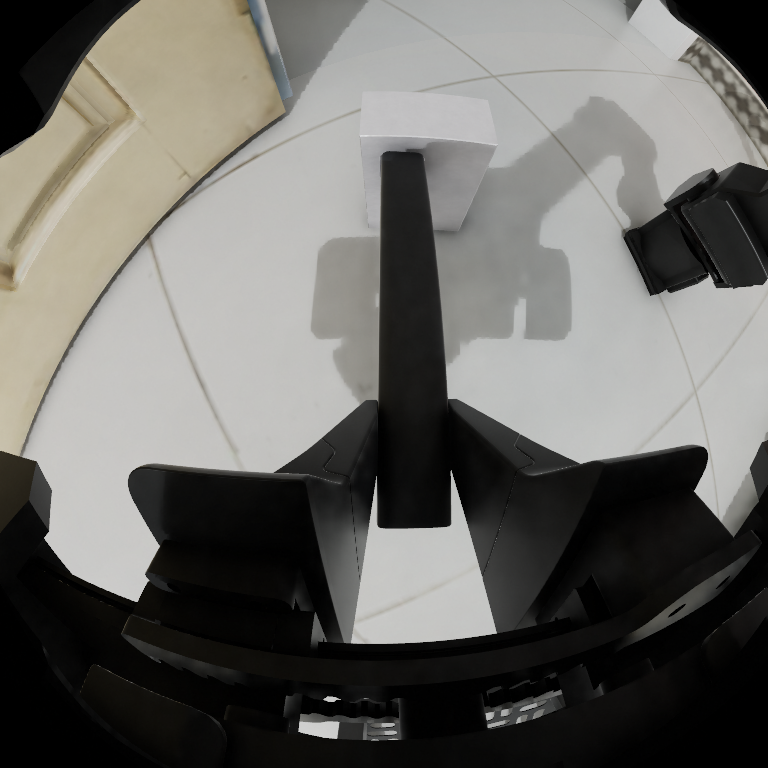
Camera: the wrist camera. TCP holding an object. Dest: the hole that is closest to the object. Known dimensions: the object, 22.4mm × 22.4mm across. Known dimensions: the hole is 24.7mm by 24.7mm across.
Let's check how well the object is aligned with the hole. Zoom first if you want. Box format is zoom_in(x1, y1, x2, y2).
zoom_in(310, 120, 500, 310)
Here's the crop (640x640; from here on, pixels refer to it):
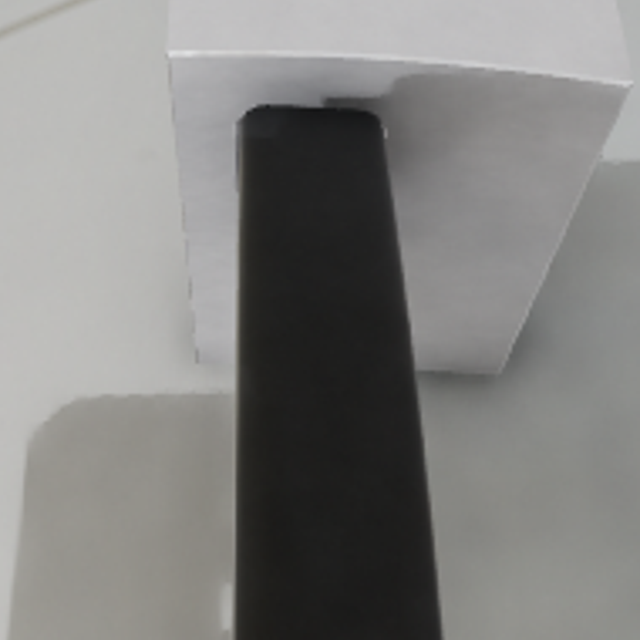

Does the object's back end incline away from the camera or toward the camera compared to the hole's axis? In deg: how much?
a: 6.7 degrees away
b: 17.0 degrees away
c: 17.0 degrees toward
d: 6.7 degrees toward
c

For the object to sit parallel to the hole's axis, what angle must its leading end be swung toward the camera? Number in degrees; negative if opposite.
17.0

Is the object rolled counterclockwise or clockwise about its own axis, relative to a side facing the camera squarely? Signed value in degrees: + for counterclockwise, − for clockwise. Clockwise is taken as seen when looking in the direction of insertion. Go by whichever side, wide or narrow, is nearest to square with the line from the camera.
-6.6

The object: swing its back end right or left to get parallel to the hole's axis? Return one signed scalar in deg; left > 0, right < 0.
1.3

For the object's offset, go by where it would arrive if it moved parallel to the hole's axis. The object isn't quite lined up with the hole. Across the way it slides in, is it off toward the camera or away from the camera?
toward

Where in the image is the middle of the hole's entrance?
(307, 159)

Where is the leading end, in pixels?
(308, 159)

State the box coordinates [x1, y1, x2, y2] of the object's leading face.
[237, 101, 386, 215]

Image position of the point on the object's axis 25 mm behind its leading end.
(314, 250)

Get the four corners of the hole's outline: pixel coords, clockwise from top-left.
(232, 113), (389, 118), (374, 203), (234, 199)

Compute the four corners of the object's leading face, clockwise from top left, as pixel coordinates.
(241, 101), (386, 109), (370, 215), (237, 209)

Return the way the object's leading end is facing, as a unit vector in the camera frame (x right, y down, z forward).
[0.00, -0.95, 0.32]

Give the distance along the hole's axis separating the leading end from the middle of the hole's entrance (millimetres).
4.6 mm

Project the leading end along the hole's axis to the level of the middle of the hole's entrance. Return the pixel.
(308, 139)
